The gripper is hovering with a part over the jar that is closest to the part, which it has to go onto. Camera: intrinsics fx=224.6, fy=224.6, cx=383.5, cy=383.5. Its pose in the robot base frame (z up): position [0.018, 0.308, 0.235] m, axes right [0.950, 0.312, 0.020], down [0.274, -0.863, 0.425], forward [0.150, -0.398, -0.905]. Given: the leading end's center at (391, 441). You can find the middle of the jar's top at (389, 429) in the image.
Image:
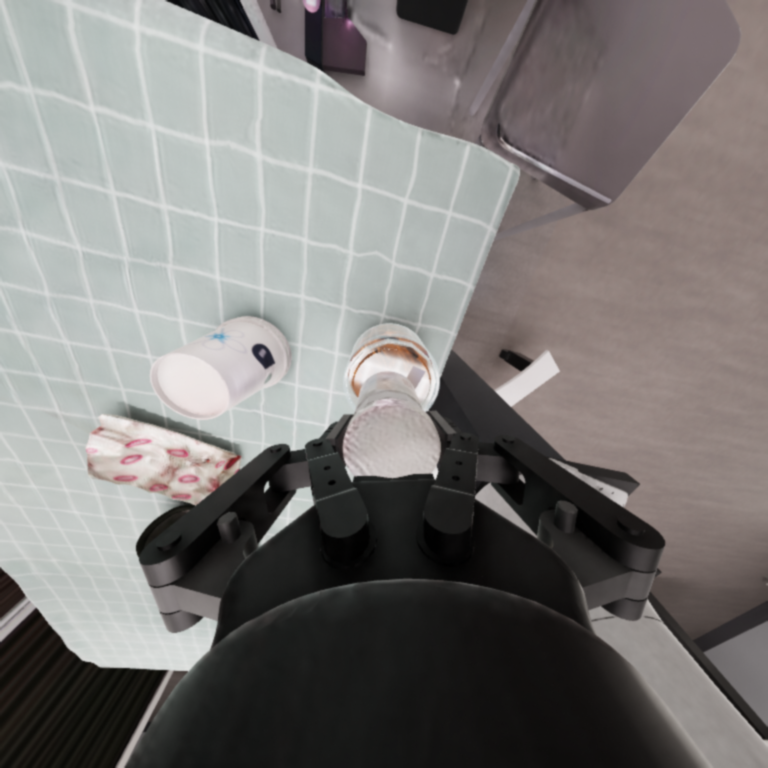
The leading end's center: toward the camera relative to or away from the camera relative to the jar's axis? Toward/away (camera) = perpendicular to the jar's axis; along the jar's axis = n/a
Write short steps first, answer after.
Leading end at (391, 441), jar at (389, 429)
Gap along the axis ≈ 16.1 mm
Pushed straight on, it lands at (389, 425)
Its miss has a component of 3.8 px toward the camera
Scale that way ≈ 1.24 px/mm
Offset = 3.8 / 1.24 = 3.1 mm
Answer: Toward
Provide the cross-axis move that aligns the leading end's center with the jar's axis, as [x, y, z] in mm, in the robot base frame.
[0.8, -3.0, 0.0]
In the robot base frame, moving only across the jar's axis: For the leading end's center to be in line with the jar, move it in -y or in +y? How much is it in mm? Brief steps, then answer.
Move right ≈ -0.4 mm, along [0.93, 0.38, 0.00]
Move away from the camera ≈ 3.1 mm, along [0.38, -0.93, 0.00]
y: -0.4 × 0.38 + 3.1 × -0.93 = -3.0 mm
Answer: 3.0 mm -y
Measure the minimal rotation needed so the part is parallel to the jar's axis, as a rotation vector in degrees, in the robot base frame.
[7, 4, 0]
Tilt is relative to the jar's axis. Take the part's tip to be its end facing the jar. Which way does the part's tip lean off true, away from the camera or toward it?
Away
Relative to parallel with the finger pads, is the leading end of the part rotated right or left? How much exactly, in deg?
0°
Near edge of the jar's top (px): (387, 396)
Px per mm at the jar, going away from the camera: 1.2
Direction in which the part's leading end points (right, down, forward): [0.00, -0.29, 0.96]
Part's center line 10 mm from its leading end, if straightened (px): (391, 452)
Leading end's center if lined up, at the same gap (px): (390, 445)
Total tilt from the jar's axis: 8°
